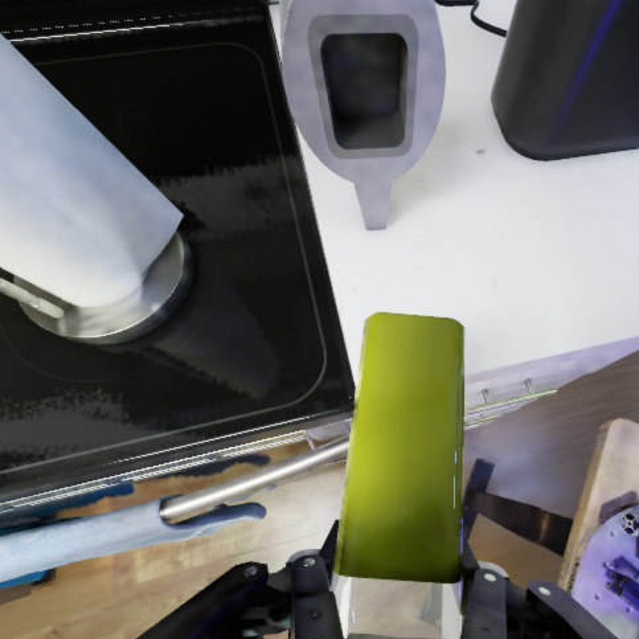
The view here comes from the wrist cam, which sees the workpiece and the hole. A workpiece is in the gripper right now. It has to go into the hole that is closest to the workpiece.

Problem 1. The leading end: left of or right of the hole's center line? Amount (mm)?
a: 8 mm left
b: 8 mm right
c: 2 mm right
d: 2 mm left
b
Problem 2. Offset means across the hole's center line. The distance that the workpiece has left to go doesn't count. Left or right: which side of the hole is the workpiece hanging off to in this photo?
right
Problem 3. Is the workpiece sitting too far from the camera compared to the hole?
Yes
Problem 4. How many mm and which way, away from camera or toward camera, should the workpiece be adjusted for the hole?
5 mm toward the camera.
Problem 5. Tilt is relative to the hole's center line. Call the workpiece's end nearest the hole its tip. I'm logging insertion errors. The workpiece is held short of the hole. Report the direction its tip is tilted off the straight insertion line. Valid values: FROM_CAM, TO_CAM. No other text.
FROM_CAM
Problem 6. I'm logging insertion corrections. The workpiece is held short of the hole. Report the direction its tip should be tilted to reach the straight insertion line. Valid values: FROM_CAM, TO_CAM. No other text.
TO_CAM
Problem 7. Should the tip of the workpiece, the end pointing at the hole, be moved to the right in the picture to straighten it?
No
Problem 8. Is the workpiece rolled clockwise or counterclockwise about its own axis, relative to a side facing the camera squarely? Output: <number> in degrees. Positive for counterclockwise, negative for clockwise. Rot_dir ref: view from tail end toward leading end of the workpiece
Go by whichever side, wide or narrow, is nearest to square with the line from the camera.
-2
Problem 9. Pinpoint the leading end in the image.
(412, 341)
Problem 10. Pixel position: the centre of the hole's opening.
(367, 99)
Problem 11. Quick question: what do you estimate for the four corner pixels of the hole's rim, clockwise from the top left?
(316, 34), (409, 32), (404, 147), (336, 150)
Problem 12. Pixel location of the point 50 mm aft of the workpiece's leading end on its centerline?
(407, 416)
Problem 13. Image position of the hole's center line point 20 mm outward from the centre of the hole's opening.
(370, 118)
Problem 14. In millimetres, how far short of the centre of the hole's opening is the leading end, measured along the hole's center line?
204 mm
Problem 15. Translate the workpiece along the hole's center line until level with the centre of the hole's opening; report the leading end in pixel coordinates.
(379, 105)
